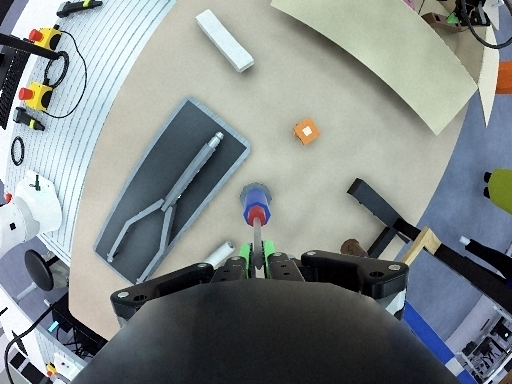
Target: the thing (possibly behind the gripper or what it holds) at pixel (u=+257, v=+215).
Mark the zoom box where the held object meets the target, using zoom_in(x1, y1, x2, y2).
zoom_in(200, 150, 300, 250)
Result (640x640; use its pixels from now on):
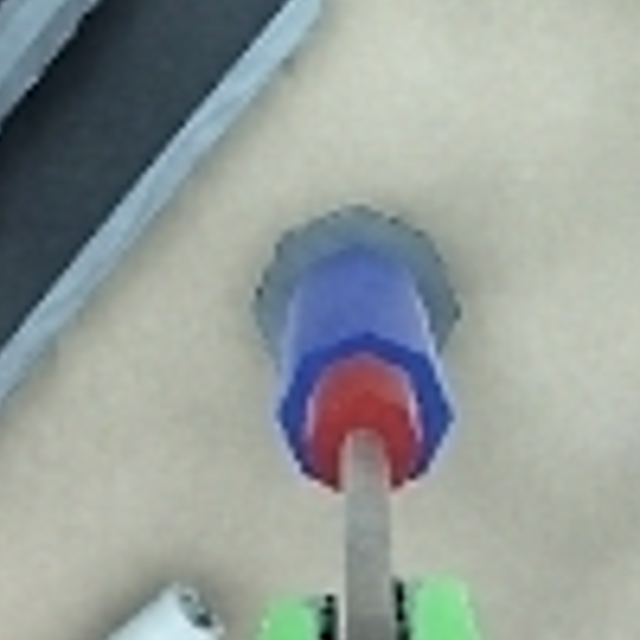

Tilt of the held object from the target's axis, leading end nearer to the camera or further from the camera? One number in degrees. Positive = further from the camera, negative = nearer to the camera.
-2

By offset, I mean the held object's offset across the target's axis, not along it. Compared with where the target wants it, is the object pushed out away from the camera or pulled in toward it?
Pulled in

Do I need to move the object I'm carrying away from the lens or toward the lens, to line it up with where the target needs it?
I need to move it away from the lens.

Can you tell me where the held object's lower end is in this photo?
[362, 404]

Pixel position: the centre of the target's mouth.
[365, 416]

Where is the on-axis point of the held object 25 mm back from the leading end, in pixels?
[364, 457]

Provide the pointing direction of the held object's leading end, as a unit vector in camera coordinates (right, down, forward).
[-0.01, -0.26, 0.97]

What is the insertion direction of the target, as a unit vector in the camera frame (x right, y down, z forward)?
[-0.02, -0.22, 0.98]

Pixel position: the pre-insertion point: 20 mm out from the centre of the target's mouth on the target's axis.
[368, 454]

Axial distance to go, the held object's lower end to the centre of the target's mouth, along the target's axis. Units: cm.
Hard to tell at this size: about 0 to 1.6 cm. A closer look would help.

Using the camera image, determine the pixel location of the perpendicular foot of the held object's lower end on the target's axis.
[365, 425]

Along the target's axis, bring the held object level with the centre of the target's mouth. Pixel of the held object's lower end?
[361, 395]
